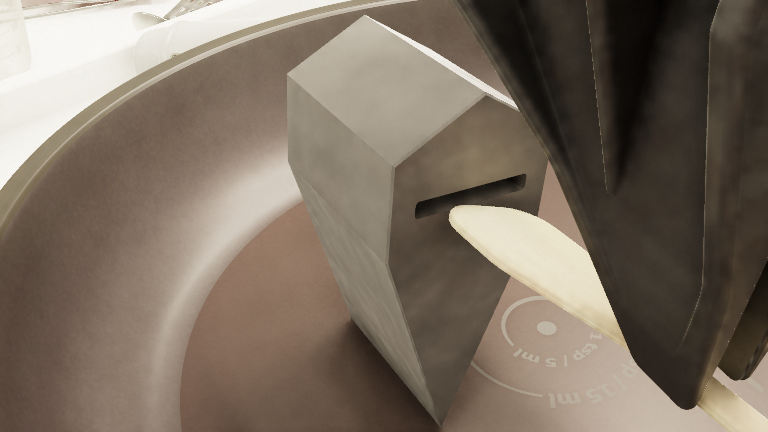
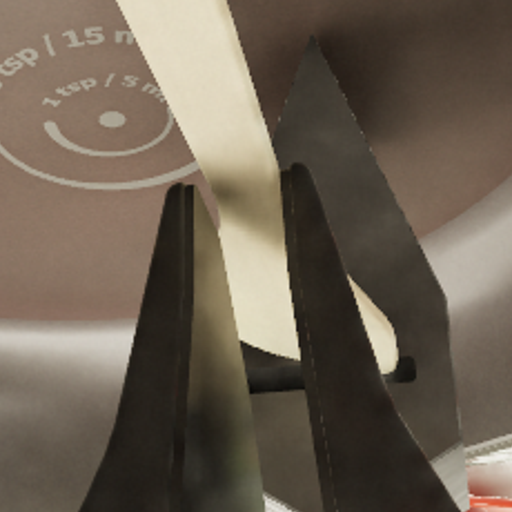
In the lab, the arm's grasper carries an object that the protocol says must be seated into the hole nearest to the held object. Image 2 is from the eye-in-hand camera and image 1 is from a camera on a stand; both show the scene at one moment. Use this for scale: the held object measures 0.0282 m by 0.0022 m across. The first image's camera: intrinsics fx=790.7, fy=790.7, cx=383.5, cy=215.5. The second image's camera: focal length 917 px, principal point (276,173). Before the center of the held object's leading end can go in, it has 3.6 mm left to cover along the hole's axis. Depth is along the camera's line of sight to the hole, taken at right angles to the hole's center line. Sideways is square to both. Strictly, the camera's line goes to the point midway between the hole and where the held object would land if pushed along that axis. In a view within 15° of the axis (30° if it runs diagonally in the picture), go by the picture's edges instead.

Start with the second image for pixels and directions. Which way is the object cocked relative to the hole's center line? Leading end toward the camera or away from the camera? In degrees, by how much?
Away, 2.4°
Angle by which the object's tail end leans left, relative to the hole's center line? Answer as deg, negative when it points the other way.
-1.1
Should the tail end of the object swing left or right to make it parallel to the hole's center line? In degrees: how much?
Left, 1.1°
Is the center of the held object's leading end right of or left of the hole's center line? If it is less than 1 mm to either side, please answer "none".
none
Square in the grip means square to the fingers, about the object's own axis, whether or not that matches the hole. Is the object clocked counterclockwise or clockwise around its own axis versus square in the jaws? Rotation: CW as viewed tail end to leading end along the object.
Clockwise
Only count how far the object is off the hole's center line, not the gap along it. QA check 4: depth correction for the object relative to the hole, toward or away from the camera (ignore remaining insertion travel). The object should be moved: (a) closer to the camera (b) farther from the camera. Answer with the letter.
a
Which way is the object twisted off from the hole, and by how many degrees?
Clockwise, 17.4°
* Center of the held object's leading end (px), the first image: (483,209)
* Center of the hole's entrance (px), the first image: (472,195)
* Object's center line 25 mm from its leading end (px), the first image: (555,268)
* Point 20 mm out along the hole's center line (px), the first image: (529,241)
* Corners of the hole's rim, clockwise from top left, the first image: (415,202), (527,172), (524,189), (414,219)
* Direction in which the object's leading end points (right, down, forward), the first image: [-0.48, -0.47, 0.74]
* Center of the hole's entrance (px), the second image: (324,375)
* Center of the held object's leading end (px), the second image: (316,358)
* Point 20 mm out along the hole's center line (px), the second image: (304,332)
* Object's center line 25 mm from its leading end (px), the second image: (294,303)
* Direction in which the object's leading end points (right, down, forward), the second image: [0.16, 0.48, 0.86]
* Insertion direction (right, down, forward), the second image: [0.20, 0.51, 0.84]
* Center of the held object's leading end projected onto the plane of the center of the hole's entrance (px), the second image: (320,365)
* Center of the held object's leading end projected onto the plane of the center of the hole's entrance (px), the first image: (474,201)
